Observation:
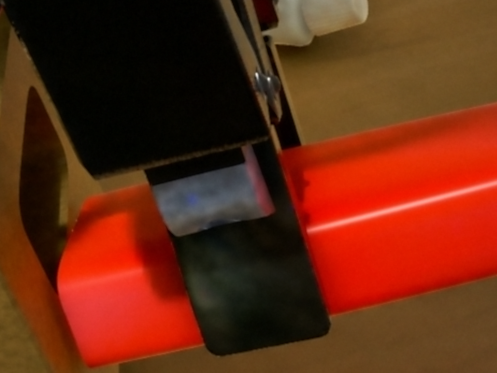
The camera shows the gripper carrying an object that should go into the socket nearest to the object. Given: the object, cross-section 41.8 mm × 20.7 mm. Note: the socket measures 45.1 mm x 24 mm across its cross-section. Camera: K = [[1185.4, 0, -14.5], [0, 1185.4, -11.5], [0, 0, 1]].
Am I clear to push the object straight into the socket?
Not yet. Swing the object's back end 3.0° to the far side, pivoting on its leading end. Turn it 17.3° counterclockwise, as seen from its back end. Move the object 19.3 mm toward the top of the picture and 4.3 mm to the near side. Then push it straight in.
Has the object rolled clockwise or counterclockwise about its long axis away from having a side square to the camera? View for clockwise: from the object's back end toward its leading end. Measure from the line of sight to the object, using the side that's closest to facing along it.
Counterclockwise
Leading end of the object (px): [89, 276]
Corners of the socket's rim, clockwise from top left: [29, 72], [69, 160], [64, 310], [15, 214]
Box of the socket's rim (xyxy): [15, 72, 69, 310]
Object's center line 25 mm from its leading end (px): [213, 248]
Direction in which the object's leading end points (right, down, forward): [-0.91, 0.29, 0.31]
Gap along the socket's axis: 2.7 mm
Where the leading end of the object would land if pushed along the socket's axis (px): [76, 280]
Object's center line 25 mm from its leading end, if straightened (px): [213, 246]
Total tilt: 3.1°
